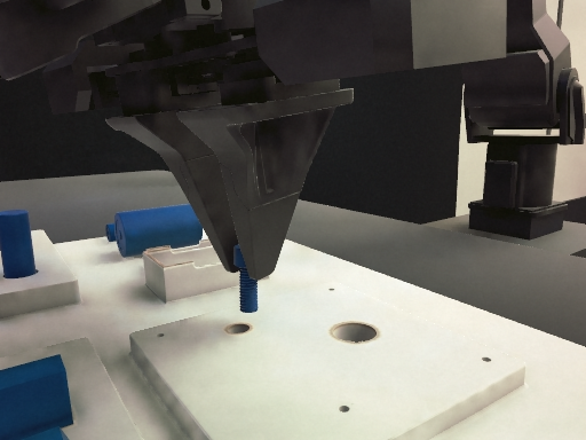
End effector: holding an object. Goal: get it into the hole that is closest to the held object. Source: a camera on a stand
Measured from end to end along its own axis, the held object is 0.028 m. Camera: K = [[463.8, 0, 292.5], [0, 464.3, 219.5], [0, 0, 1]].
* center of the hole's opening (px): (238, 328)
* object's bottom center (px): (249, 310)
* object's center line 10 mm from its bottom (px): (248, 287)
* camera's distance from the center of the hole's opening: 20.5 cm
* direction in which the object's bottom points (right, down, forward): [-0.01, 0.99, 0.17]
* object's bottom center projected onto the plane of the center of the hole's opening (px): (249, 326)
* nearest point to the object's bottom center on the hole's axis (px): (238, 312)
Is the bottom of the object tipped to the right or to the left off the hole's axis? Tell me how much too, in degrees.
2° left
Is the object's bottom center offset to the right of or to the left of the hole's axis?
right
